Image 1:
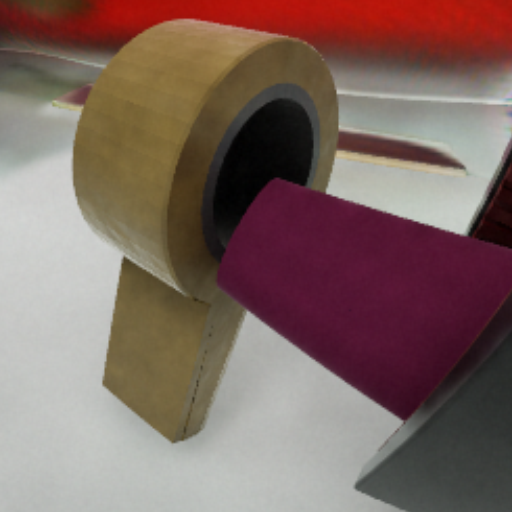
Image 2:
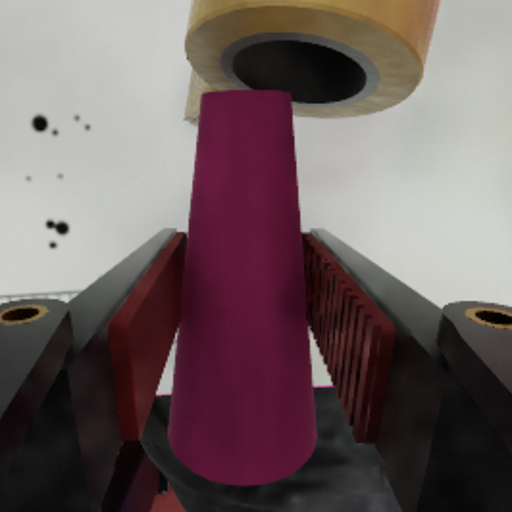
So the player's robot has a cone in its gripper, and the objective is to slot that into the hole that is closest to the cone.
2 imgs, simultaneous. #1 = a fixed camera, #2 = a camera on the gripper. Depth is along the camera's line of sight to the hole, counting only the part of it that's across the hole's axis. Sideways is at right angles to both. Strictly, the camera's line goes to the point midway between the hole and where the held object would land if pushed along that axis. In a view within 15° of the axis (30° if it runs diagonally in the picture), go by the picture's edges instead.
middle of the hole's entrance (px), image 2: [297, 76]
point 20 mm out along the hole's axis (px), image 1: [363, 214]
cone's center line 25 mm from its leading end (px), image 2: [245, 199]
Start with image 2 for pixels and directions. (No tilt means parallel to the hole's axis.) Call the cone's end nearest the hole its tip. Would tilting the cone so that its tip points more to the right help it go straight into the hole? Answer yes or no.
yes
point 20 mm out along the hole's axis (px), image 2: [279, 165]
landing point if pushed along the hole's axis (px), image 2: [249, 75]
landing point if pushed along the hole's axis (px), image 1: [230, 224]
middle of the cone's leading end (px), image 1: [249, 233]
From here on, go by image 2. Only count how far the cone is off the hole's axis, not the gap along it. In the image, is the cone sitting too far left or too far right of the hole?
Left
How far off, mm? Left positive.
11 mm
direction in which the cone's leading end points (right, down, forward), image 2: [-0.01, -0.92, -0.39]
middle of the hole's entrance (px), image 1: [268, 178]
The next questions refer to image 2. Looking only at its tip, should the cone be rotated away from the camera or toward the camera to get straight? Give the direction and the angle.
Away from the camera, 16°
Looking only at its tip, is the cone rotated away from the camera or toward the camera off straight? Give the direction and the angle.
Toward the camera, 16°
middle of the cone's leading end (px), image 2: [245, 94]
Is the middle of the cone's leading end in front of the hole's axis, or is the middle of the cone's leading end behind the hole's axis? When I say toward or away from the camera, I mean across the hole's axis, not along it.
behind
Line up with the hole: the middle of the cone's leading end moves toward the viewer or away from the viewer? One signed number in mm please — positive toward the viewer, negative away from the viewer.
4
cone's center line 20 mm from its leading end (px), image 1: [354, 287]
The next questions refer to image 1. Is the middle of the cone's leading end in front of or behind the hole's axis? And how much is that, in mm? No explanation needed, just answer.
5 mm in front
